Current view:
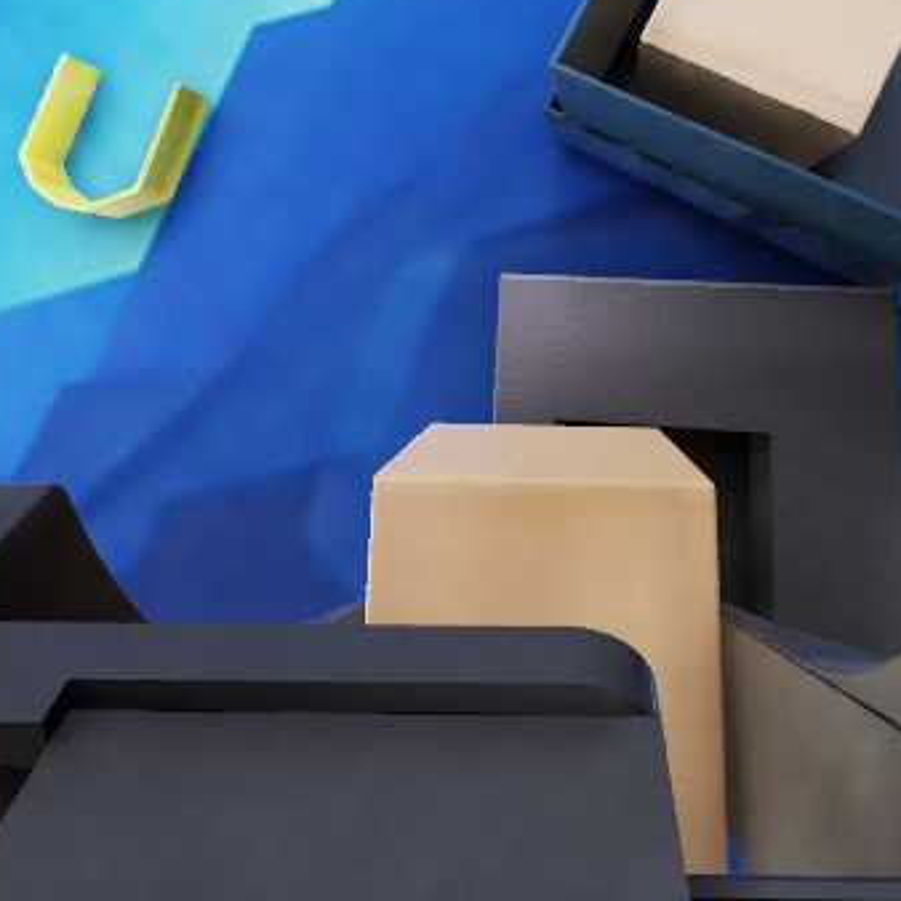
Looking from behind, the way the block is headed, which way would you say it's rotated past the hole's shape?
Counterclockwise.
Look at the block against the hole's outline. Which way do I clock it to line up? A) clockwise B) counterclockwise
A
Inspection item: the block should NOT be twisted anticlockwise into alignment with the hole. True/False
True
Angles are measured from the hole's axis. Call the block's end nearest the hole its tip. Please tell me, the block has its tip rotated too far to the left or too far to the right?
Too far to the left.
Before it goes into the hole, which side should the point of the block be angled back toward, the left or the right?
It should be angled back toward the right.
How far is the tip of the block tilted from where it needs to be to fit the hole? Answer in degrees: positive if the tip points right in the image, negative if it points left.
-5°
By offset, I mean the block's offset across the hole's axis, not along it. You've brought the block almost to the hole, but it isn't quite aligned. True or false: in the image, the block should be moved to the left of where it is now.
False
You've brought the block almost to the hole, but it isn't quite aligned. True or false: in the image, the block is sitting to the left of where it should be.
True
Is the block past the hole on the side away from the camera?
No
